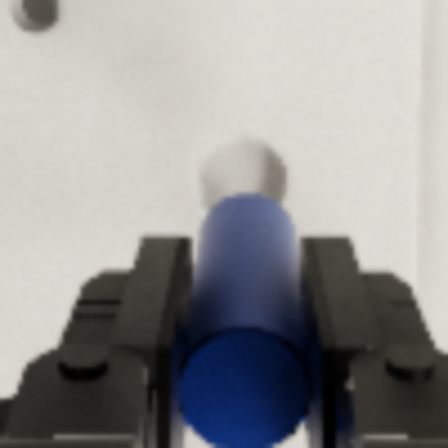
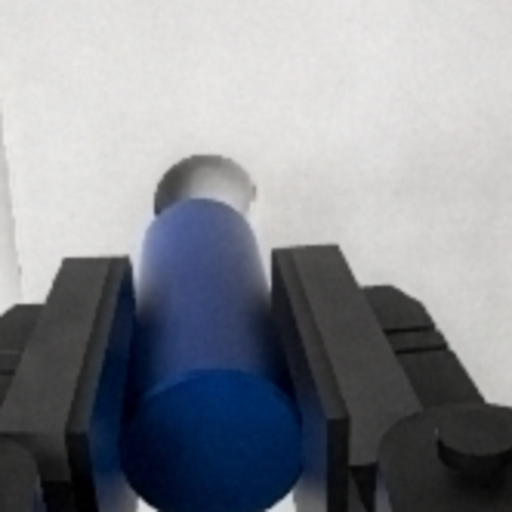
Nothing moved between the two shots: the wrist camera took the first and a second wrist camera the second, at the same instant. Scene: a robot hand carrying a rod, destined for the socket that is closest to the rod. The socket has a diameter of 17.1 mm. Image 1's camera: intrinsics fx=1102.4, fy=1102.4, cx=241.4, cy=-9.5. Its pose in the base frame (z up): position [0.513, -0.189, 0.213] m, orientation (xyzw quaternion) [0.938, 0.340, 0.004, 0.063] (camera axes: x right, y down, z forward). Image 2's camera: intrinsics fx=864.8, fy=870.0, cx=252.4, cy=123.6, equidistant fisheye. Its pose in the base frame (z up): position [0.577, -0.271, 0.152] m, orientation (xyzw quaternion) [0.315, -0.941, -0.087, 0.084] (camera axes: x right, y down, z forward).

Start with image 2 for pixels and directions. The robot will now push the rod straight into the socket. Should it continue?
No. Shift the rod 2.0 mm right and 2.0 mm farther from the camera. Then push it straight in.
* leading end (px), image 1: (247, 240)
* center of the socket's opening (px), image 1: (240, 181)
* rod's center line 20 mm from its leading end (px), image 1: (246, 290)
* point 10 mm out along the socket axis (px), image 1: (238, 197)
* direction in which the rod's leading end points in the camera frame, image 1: [0.01, -0.14, 0.99]
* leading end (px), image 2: (199, 254)
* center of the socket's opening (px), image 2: (206, 205)
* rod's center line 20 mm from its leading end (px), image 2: (203, 314)
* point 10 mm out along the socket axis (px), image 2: (209, 225)
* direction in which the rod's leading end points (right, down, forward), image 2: [-0.08, -0.20, 0.98]
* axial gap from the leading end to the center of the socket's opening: 26.7 mm
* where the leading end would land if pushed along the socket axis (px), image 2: (192, 195)
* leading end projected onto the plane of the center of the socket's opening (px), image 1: (252, 190)
